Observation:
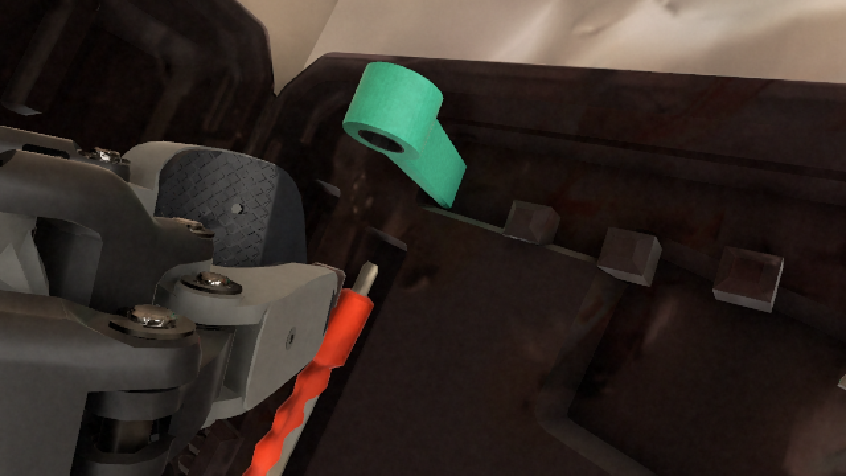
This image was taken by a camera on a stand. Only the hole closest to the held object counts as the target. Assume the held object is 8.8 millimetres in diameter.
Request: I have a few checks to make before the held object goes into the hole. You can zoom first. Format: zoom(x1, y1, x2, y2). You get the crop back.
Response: zoom(250, 90, 460, 300)
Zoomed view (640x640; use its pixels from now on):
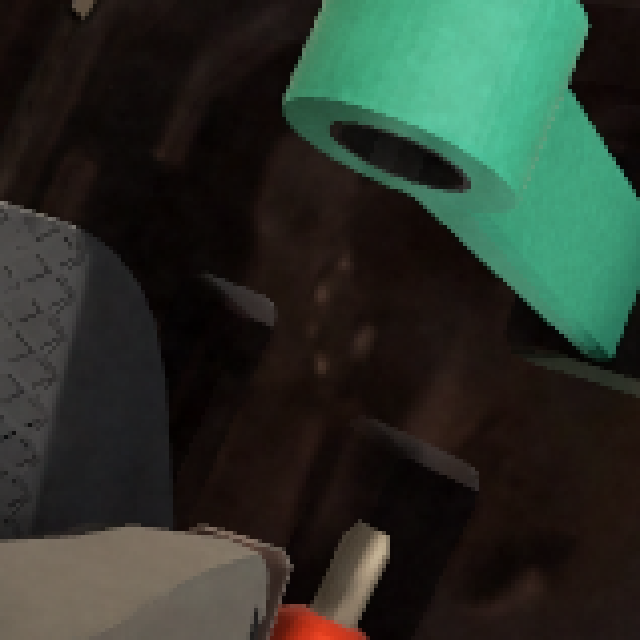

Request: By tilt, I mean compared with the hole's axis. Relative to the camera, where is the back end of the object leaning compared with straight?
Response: Away from the camera

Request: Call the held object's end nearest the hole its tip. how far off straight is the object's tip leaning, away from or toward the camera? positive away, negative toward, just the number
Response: -5°
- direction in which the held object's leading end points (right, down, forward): [0.30, -0.95, 0.04]
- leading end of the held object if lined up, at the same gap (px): (244, 539)

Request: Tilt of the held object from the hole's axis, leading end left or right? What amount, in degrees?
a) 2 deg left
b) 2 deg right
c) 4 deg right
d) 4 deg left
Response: d

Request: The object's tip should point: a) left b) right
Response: b

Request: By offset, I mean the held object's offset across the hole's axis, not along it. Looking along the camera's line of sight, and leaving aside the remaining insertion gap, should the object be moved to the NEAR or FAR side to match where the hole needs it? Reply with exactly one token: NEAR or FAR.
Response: NEAR

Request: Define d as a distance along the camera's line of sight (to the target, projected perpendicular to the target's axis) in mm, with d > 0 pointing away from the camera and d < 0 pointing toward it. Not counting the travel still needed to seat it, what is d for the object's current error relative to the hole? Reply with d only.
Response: 2.6
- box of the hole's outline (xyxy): [336, 125, 462, 188]
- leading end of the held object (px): (242, 538)
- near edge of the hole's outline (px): (407, 140)
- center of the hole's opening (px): (400, 157)

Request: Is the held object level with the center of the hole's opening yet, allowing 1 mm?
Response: no
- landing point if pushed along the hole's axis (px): (394, 164)
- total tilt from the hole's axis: 6 deg
